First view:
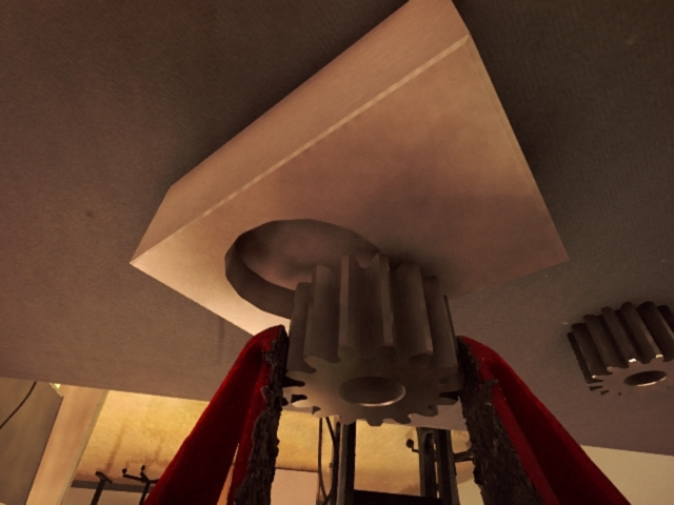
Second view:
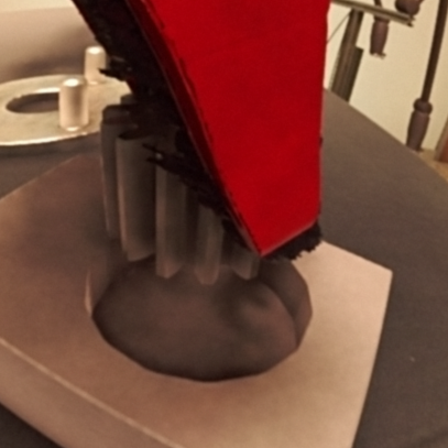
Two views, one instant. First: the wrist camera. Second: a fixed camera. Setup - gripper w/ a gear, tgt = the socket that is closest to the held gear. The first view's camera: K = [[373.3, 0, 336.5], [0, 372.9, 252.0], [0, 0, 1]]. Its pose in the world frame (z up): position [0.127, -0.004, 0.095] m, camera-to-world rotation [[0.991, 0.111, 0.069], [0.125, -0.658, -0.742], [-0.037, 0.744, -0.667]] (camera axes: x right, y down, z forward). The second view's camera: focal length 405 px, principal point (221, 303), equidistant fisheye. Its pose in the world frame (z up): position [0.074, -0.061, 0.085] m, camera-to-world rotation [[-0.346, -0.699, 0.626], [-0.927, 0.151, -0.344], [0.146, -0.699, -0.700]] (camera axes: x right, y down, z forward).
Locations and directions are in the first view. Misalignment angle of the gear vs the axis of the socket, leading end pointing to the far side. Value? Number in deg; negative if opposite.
3
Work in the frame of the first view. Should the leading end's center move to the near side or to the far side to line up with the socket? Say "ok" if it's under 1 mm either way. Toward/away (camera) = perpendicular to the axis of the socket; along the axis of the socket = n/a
near side
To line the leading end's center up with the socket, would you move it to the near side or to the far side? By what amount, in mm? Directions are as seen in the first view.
near side, 8 mm
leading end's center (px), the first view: (368, 305)
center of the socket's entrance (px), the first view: (307, 278)
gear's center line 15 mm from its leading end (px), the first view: (370, 353)
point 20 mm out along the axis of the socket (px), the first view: (299, 346)
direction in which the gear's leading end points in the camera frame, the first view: [0.04, -0.71, 0.71]
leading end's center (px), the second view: (202, 219)
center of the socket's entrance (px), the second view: (201, 284)
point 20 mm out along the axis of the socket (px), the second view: (215, 193)
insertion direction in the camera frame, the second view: [-0.15, 0.70, 0.70]
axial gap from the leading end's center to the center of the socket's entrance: 2 mm
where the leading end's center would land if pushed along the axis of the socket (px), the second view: (201, 228)
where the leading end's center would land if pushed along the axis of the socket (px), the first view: (368, 298)
